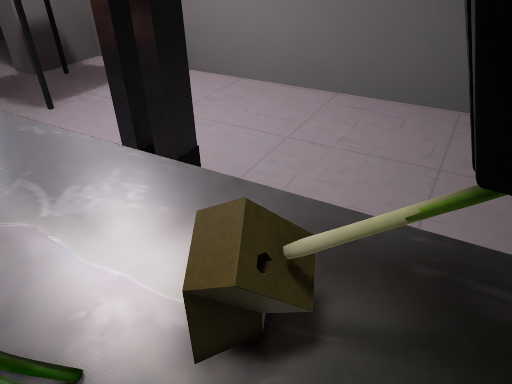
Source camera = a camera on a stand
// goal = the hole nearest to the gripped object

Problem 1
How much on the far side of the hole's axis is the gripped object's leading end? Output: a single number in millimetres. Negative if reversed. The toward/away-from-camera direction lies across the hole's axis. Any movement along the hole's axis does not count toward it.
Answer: +9

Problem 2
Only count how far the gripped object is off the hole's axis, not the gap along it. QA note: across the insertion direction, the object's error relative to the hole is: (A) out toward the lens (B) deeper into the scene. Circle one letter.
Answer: B

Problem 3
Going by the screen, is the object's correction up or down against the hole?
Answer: The correction is down on the screen.

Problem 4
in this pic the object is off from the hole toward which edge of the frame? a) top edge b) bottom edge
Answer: a

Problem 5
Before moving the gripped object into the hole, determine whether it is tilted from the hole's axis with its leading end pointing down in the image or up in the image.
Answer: Down

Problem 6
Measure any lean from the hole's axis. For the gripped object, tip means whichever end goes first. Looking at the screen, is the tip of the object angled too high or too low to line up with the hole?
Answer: Too low

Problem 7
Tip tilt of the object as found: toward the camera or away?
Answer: As found, the tip is tilted 6.7° toward the camera.
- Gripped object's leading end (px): [284, 252]
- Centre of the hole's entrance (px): [264, 263]
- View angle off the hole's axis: 49.4°
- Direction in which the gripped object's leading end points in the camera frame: [-0.79, 0.33, 0.52]
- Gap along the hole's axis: 3 mm
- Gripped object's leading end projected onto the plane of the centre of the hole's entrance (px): [278, 253]
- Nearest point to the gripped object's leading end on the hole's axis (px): [271, 263]
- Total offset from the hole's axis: 9 mm
